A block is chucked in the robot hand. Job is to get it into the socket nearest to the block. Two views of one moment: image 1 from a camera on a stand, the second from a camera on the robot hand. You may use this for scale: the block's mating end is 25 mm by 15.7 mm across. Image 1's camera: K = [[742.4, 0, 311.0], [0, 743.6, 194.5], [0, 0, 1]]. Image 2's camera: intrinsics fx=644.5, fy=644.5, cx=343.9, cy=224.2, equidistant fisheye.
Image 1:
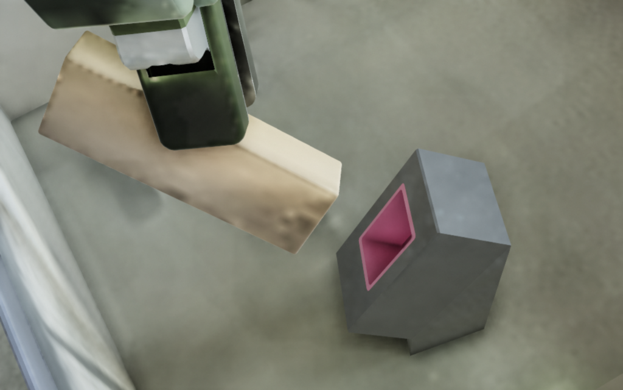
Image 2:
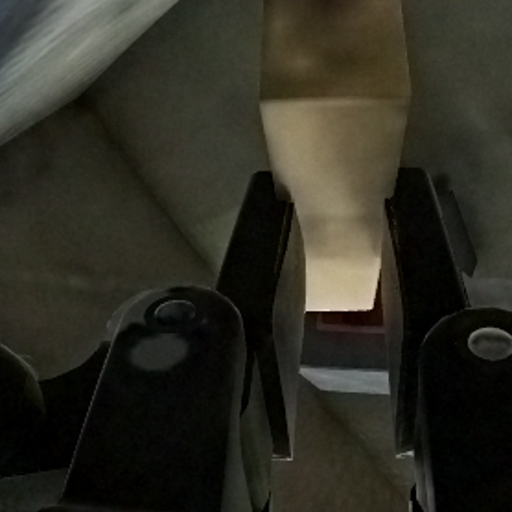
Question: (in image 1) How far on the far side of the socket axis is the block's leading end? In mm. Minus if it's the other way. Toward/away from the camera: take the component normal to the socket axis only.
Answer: -3.5
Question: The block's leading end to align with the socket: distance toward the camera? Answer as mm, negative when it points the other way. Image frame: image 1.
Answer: -3.5
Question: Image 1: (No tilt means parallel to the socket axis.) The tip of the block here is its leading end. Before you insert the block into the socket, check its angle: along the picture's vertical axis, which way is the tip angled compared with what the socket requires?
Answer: Down
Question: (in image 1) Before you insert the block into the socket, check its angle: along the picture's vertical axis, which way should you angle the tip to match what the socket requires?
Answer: Up
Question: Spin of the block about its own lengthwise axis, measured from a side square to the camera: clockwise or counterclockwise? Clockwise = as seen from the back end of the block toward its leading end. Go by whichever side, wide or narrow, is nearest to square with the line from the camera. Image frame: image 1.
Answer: clockwise
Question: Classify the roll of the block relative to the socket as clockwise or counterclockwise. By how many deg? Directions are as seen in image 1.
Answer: counterclockwise, 9 degrees
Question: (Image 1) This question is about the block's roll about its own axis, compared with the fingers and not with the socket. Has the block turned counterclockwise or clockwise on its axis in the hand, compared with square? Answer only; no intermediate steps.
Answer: counterclockwise
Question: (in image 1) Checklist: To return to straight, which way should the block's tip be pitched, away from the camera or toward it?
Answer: The tip should be pitched 8° away from the camera.
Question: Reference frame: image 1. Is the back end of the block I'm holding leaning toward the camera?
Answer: No.
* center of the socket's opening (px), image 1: (385, 238)
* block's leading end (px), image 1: (319, 209)
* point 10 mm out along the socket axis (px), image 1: (354, 233)
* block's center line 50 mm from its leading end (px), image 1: (151, 127)
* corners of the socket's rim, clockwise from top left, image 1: (401, 188), (412, 237), (369, 286), (360, 239)
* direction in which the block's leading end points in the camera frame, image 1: [0.88, 0.43, 0.23]
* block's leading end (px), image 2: (334, 255)
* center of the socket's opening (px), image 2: (360, 275)
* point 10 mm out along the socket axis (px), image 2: (349, 258)
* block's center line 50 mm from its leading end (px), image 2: (323, 129)
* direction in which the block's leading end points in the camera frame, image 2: [0.01, 0.40, 0.92]
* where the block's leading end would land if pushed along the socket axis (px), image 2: (363, 297)
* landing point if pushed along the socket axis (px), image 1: (393, 222)
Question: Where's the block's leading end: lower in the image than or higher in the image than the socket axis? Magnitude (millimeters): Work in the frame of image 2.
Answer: lower, 6.0 mm
